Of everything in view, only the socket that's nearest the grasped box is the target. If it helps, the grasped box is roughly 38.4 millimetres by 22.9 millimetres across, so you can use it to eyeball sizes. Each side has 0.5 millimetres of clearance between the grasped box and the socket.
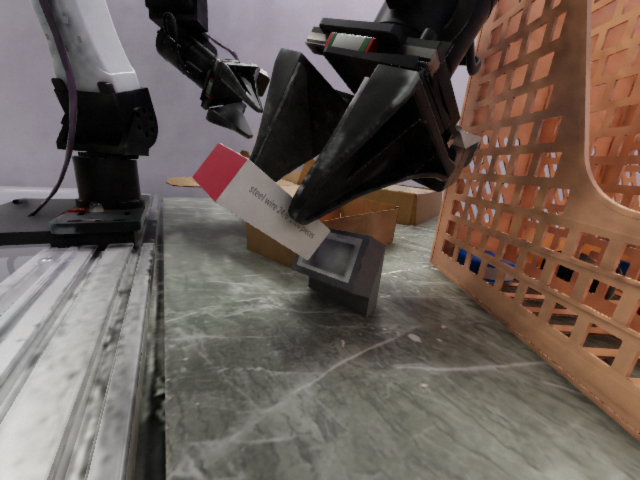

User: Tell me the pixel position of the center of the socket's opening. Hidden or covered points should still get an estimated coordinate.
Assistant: [326, 252]
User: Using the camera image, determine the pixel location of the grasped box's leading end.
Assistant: [302, 232]
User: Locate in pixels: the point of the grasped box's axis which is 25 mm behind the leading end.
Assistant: [277, 213]
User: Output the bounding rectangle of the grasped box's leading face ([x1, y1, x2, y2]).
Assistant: [278, 208, 331, 261]
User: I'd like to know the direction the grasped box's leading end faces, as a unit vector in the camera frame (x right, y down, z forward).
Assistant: [0.54, 0.42, 0.73]
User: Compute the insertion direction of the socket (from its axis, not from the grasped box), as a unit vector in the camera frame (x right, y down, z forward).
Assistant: [0.60, 0.30, 0.74]
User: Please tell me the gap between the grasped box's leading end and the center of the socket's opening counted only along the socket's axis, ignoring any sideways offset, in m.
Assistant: 0.0206
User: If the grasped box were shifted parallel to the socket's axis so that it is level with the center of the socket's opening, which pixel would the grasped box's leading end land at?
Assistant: [321, 241]
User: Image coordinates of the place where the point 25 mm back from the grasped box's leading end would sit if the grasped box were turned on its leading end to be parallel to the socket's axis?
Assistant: [274, 219]
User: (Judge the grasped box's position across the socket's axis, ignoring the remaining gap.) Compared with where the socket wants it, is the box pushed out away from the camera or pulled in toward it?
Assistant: Pushed out
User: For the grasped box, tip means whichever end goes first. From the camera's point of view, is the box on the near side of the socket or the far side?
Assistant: The far side.
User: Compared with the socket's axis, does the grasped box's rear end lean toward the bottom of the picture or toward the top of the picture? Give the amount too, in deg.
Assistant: 8° up
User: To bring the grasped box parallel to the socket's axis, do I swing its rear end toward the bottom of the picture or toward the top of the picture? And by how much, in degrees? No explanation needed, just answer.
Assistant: 8° down
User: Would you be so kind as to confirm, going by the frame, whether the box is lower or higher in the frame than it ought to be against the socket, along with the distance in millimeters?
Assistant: Higher, 5.4 mm
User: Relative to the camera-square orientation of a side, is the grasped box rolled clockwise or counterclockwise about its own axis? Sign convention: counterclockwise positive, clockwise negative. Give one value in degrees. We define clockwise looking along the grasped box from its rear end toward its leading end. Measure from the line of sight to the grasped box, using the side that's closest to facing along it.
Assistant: -1
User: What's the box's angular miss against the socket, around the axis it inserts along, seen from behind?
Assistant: 17 degrees clockwise
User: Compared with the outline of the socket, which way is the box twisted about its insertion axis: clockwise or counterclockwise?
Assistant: It's twisted clockwise.
